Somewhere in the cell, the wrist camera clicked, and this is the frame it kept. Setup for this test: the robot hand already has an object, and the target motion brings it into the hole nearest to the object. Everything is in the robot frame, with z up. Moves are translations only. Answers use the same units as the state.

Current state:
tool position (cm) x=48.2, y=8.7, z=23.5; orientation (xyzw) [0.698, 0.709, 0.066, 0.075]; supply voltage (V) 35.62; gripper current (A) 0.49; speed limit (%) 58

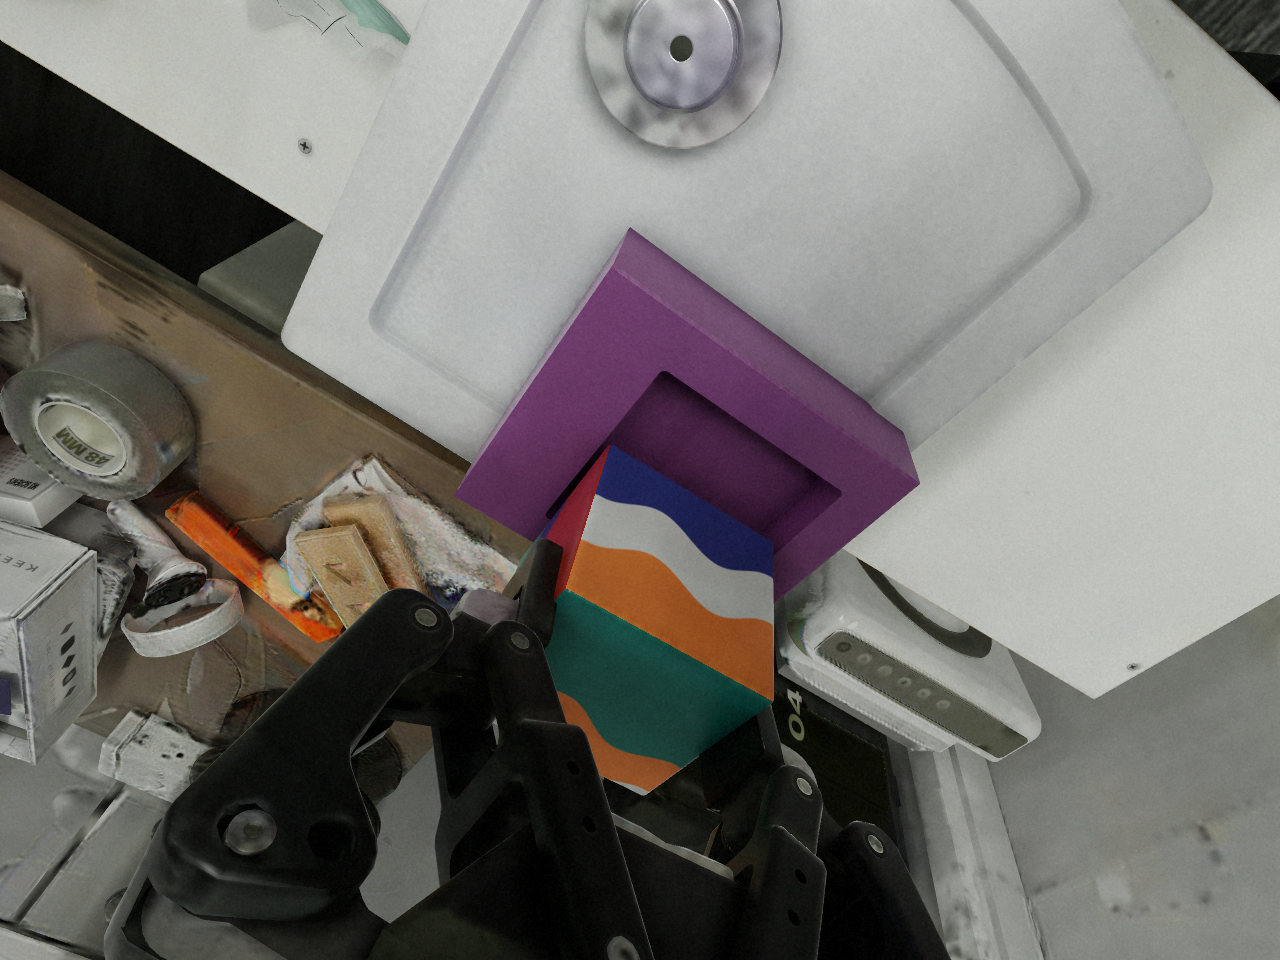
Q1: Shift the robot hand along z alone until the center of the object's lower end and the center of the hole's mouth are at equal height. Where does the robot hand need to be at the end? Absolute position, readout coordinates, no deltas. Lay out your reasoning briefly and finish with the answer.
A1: Now at x=48.2, y=8.7, z=23.5
Move by x=0.0, y=0.0, z=-0.2
x: 48.2 + 0.0 = 48.2
y: 8.7 + 0.0 = 8.7
z: 23.5 - 0.2 = 23.3
Answer: x=48.2, y=8.7, z=23.3
